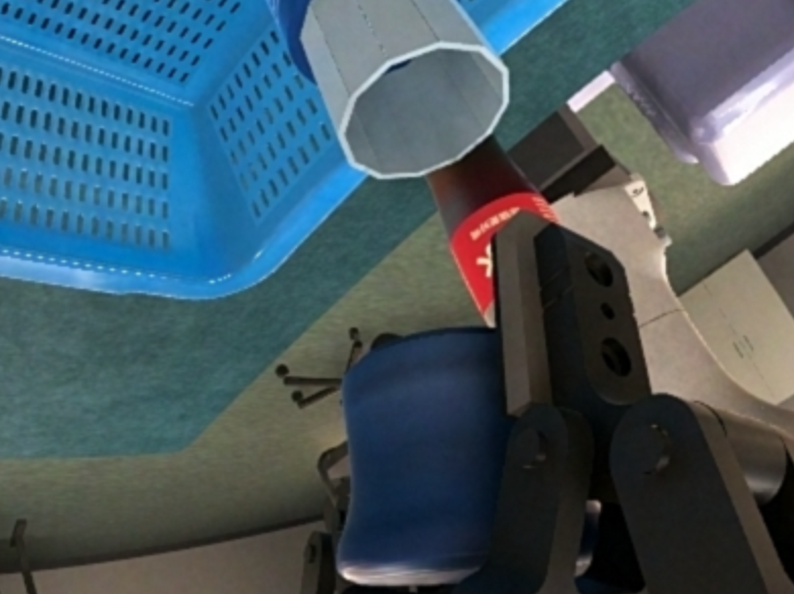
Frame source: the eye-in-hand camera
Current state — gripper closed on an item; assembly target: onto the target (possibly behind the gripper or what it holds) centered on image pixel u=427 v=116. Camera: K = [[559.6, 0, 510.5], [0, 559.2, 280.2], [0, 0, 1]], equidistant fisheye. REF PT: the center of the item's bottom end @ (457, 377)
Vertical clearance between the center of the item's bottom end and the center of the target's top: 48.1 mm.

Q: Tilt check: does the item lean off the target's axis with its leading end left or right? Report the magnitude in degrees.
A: right, 17°
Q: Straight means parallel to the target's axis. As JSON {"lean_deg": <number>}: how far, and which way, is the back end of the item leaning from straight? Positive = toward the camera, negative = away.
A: {"lean_deg": 11}
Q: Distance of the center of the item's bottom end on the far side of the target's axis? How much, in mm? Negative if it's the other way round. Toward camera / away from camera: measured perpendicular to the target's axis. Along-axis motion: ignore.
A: 16.2
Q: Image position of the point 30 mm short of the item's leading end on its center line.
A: (473, 528)
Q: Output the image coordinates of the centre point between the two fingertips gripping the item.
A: (468, 316)
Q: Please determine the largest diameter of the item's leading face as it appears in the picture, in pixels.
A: 209 px
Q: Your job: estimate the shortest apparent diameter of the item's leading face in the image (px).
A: 85 px
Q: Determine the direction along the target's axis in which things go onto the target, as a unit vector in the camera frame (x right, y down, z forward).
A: [-0.44, -0.82, 0.37]
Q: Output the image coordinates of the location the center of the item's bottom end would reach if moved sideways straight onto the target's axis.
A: (533, 309)
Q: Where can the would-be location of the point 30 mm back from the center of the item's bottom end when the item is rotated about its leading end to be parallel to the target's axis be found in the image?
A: (525, 515)
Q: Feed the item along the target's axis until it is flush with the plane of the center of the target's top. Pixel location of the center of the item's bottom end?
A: (374, 193)
